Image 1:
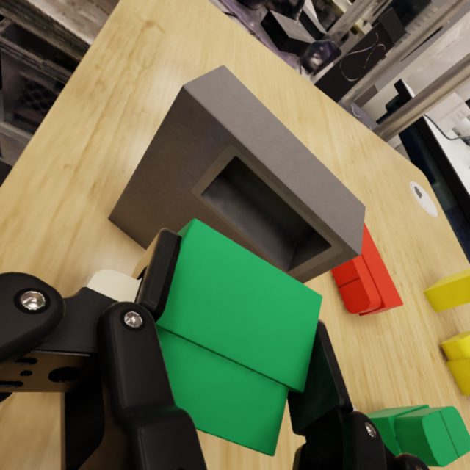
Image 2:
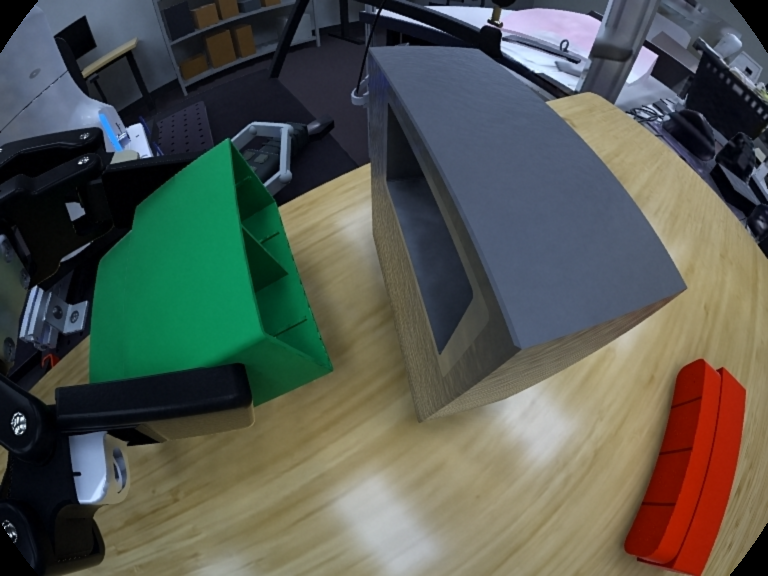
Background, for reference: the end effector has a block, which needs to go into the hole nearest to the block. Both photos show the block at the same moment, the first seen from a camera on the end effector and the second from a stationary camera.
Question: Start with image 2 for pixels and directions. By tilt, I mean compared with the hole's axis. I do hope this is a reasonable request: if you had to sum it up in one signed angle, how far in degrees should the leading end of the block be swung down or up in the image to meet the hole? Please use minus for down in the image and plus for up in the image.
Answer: -18°
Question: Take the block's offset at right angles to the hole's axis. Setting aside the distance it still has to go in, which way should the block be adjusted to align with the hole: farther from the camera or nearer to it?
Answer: Farther
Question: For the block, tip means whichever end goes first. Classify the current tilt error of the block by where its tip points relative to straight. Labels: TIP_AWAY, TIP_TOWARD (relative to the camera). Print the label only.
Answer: TIP_TOWARD
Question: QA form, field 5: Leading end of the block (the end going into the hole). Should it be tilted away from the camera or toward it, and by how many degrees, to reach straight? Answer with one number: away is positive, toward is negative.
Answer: 2°
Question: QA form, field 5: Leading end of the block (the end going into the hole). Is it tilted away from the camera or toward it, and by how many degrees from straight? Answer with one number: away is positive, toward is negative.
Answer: -2°
